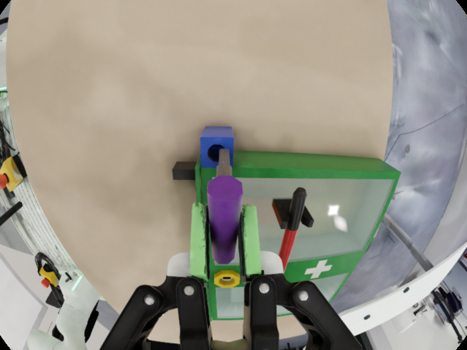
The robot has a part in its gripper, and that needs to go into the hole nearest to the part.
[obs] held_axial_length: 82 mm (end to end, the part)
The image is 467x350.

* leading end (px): (224, 151)
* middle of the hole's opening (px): (216, 153)
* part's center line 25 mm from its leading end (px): (224, 171)
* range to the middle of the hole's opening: 16.7 cm
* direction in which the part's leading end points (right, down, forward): [-0.03, -0.67, 0.74]
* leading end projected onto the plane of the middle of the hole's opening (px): (224, 150)
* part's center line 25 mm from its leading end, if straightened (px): (224, 162)

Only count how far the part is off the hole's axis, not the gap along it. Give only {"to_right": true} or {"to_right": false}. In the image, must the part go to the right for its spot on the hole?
{"to_right": false}

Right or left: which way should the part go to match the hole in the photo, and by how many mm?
Left, 6.1 mm

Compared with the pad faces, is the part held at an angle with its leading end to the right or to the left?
right

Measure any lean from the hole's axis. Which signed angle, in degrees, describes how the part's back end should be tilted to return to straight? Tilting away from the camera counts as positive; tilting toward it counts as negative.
-17°

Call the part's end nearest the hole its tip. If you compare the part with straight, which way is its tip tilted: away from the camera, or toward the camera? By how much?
Toward the camera, 17 degrees

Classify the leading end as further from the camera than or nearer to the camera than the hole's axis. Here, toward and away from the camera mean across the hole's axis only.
nearer
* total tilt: 17°
